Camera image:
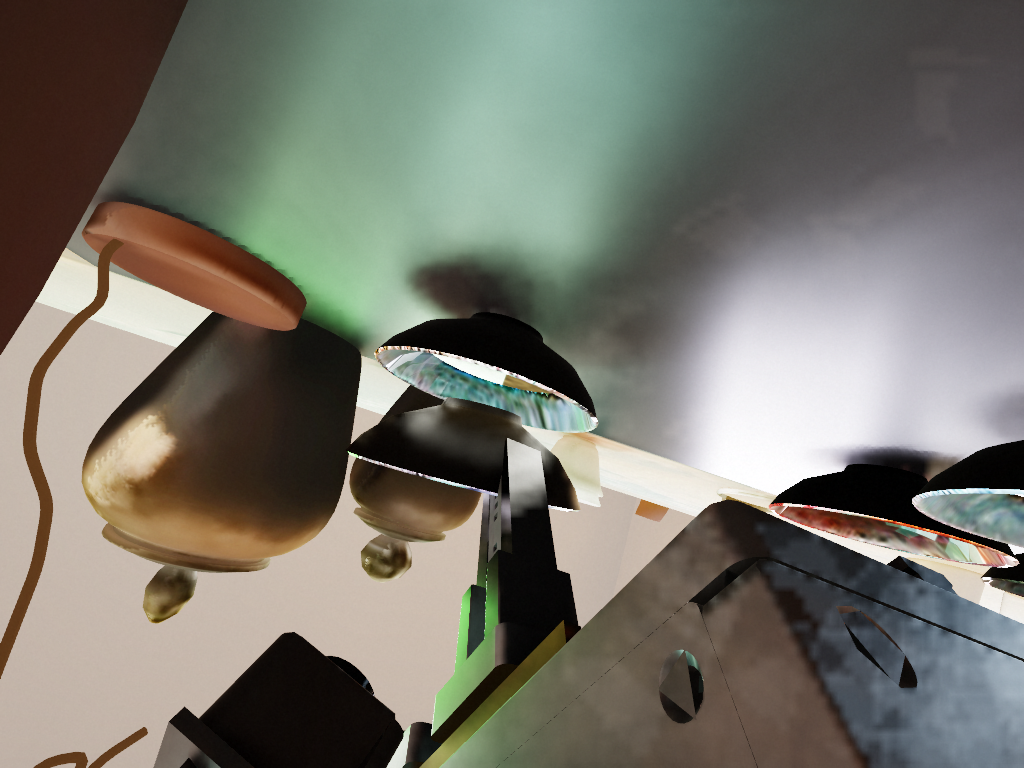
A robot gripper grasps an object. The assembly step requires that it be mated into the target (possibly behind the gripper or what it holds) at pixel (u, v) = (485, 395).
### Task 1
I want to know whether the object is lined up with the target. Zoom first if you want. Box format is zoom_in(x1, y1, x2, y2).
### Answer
zoom_in(300, 220, 730, 650)
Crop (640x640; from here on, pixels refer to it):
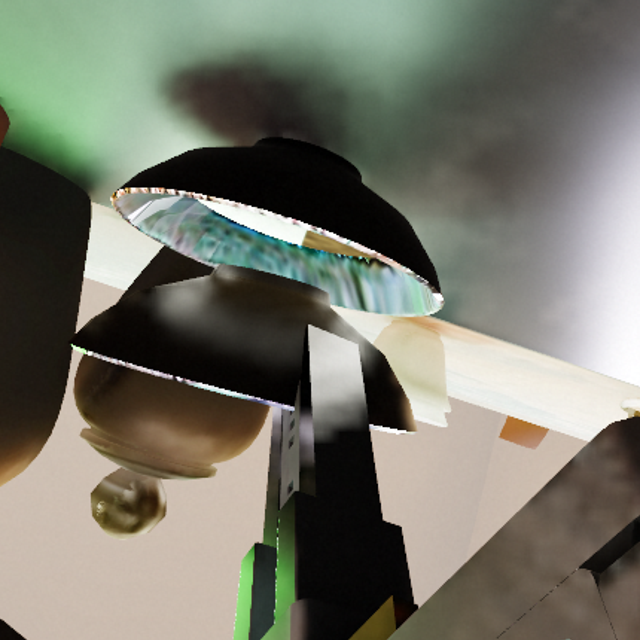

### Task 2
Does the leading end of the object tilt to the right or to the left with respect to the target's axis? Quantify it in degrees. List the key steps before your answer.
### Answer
Leading end at (273, 280)
20 mm back along its center line: (252, 359)
If it were straight, that would be at (247, 358)
The difference has a component of 4.7 px to the right
At about 4.12 px/mm, that's 4.7 / 4.12 = 1.1 mm
Its tail end leans asin(1.1 / 20) = 3° that way, so its leading end points to the left
Answer: 3° left

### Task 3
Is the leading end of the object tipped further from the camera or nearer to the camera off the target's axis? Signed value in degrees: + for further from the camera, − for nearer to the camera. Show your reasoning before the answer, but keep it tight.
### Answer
If it were straight, the object would be seen about 80° from end-on
It's seen about 84° from end-on
Its tail end leans 84 - 80 = 4° further from the camera, so its leading end points nearer to the camera
Answer: -4
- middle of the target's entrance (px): (276, 261)
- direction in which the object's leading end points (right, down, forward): [0.25, -0.95, 0.17]
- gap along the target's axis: 4.8 mm
